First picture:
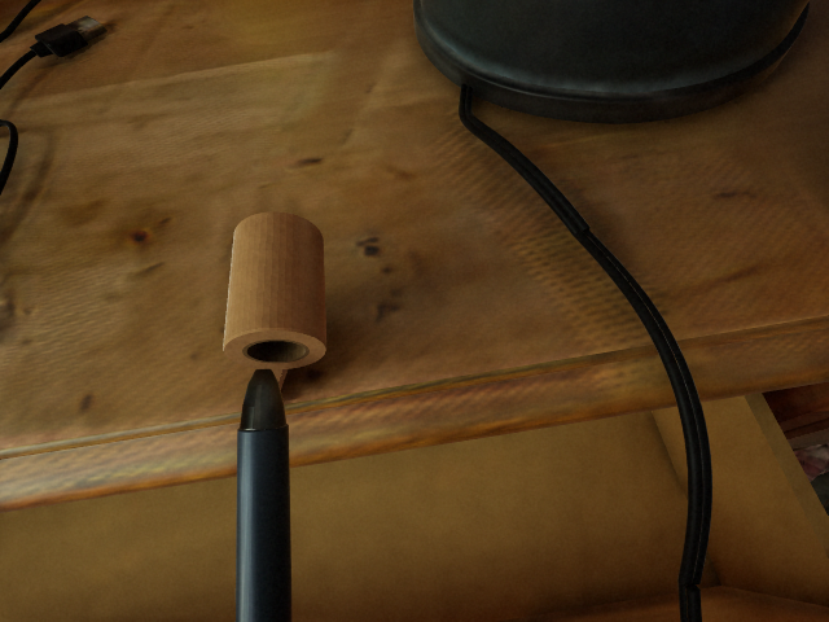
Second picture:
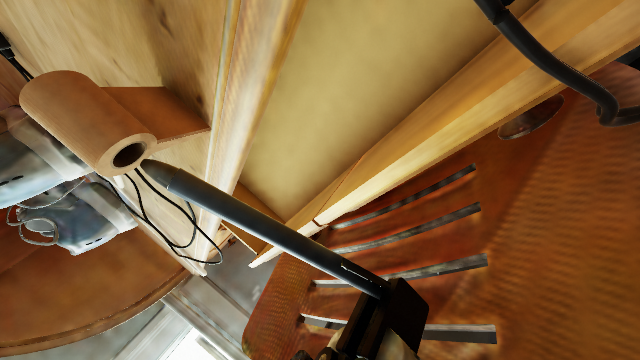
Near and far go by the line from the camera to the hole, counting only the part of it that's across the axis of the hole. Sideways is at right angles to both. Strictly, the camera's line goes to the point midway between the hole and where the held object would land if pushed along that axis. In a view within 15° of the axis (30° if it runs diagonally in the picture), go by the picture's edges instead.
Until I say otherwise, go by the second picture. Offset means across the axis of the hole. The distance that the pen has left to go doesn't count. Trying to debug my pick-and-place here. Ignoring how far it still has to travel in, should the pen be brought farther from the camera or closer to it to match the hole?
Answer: Closer

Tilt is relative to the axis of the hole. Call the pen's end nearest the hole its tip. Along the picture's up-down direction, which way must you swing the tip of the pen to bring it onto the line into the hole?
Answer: Upward

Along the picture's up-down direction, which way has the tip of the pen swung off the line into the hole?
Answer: Downward

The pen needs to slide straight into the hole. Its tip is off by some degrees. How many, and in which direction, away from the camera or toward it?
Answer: 7 degrees, toward the camera.

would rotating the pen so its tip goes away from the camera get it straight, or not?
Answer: yes
